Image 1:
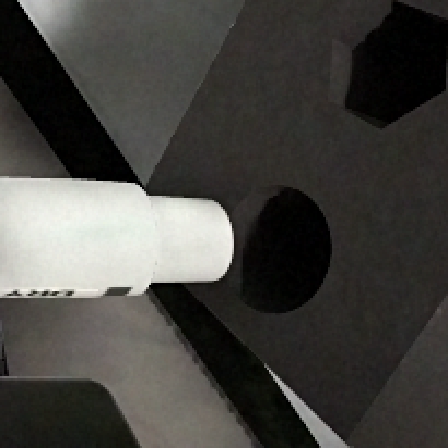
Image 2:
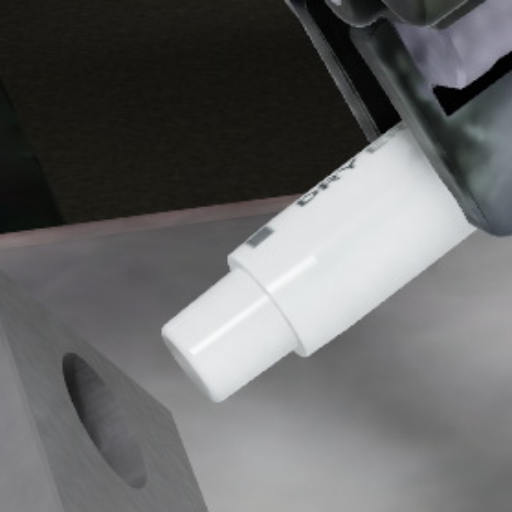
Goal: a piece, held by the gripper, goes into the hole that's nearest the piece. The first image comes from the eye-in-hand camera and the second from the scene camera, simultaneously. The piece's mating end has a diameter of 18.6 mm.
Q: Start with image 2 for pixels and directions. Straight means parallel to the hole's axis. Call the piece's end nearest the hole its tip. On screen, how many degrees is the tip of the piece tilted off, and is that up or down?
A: 8°, down
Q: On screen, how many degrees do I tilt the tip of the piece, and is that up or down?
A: 8°, up
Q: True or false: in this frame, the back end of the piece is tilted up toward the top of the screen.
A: True
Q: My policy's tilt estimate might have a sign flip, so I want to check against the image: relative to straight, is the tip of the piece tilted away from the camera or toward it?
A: The tip is tilted toward the camera.
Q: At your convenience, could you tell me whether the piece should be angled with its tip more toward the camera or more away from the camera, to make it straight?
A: Away
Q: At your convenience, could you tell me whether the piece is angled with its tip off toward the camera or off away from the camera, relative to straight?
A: Toward
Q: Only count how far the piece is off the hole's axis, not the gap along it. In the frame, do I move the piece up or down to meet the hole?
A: down
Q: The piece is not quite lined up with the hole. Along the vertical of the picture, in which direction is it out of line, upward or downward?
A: Upward
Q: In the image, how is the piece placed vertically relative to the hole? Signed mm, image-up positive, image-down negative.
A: +0.8 mm
